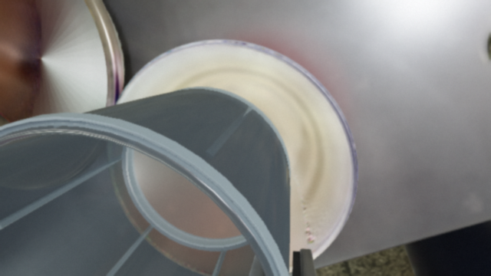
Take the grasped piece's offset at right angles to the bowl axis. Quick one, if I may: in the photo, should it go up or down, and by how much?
Down, 6 mm
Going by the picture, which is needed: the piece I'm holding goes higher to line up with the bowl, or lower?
lower
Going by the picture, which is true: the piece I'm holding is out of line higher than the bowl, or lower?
higher
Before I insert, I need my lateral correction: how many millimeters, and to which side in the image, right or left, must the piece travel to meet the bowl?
11 mm, right
